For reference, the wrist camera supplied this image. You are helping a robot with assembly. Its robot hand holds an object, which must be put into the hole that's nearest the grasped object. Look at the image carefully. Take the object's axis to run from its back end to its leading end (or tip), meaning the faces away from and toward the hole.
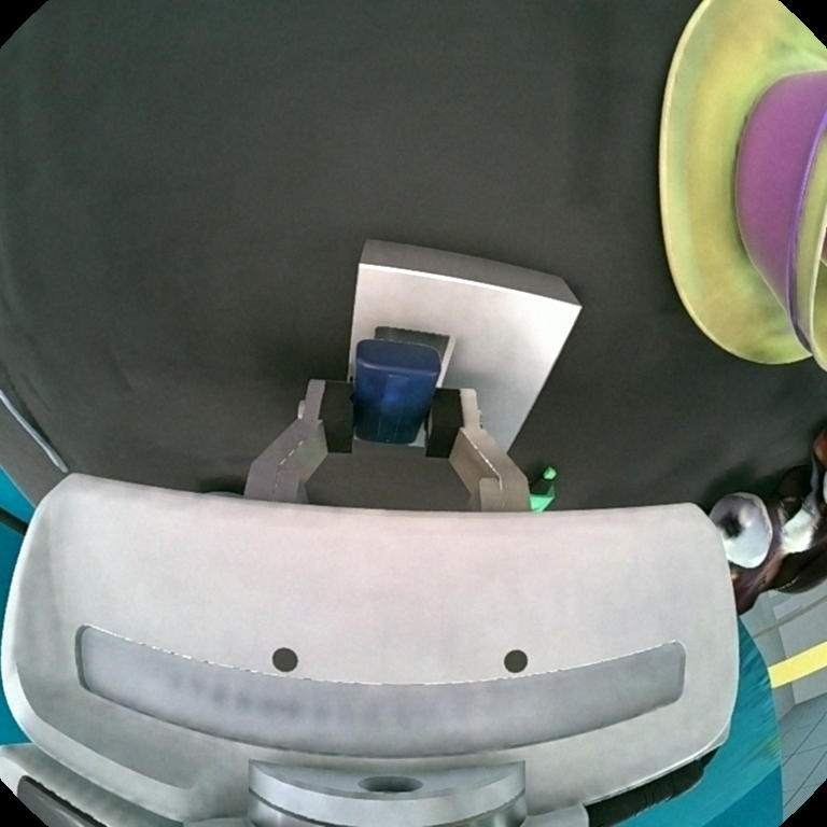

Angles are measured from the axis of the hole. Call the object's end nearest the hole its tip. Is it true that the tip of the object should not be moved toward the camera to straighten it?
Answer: Yes

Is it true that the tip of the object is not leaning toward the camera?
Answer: No

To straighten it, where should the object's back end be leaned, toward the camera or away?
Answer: It should be leaned toward the camera.

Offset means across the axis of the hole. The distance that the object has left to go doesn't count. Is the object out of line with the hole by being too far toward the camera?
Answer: Yes

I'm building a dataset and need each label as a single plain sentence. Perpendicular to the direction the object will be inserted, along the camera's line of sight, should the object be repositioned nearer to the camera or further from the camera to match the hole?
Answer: It should be repositioned further from the camera.

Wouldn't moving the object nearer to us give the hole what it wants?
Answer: No

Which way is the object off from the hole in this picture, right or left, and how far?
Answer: Left, 5 mm

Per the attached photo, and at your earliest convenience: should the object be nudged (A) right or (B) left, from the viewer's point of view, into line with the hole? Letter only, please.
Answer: A

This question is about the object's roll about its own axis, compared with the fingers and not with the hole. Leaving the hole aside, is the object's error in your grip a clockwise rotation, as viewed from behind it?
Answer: Yes

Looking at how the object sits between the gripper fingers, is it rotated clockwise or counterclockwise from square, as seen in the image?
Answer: Clockwise
